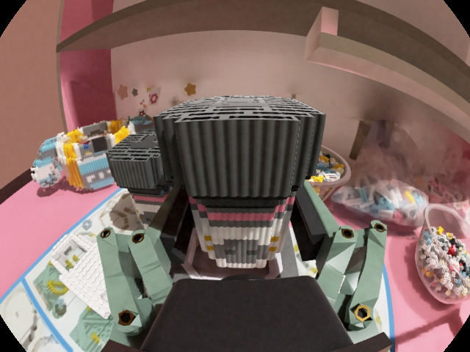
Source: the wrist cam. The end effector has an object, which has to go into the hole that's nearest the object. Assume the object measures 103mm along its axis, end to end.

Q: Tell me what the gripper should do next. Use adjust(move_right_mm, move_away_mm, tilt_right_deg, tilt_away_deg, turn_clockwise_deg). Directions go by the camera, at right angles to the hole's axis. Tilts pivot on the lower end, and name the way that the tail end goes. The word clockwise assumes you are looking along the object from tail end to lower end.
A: adjust(-6.7, -7.1, 6, -1, 0)
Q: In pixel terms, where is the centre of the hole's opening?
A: (232, 251)
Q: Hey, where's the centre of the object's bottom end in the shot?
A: (242, 241)
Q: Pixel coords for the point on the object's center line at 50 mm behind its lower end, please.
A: (241, 188)
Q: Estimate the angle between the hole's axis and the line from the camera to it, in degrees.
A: 36°
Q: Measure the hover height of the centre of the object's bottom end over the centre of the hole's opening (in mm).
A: 5.2 mm
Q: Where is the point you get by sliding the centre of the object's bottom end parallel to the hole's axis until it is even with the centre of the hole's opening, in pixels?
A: (241, 245)
